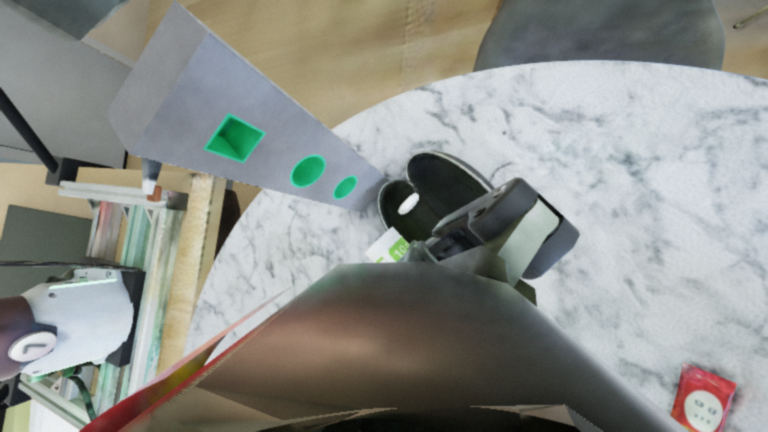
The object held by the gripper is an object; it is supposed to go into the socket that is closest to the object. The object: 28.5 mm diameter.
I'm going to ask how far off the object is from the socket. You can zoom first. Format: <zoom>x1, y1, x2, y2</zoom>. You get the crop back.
<zoom>250, 130, 410, 290</zoom>
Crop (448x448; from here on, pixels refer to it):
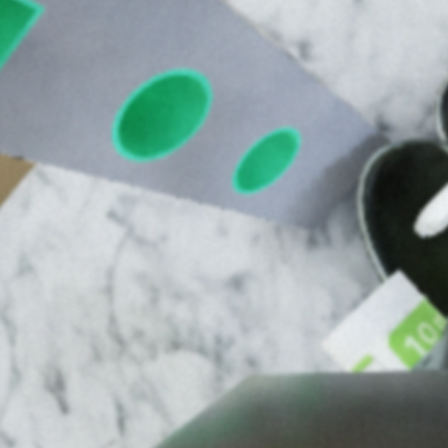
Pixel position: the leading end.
[359, 307]
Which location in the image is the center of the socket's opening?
[164, 117]
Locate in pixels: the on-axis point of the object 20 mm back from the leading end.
[412, 362]
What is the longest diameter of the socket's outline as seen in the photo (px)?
102 px
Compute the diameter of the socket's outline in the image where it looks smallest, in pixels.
64 px
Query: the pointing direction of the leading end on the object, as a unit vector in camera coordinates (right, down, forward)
[-0.69, -0.72, 0.08]
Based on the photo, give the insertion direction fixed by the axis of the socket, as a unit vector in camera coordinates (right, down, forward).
[-0.68, -0.68, 0.28]
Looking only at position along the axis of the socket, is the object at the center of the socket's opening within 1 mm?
no
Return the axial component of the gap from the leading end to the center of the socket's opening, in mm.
82.8 mm
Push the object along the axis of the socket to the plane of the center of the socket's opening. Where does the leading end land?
[175, 113]
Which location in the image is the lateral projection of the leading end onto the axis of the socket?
[350, 313]
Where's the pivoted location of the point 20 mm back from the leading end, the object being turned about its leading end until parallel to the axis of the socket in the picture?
[412, 362]
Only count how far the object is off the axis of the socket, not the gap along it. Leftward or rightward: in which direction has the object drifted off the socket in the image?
Rightward
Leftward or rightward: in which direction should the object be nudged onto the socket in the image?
Leftward
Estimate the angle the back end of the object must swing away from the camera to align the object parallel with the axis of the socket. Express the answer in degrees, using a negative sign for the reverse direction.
-12
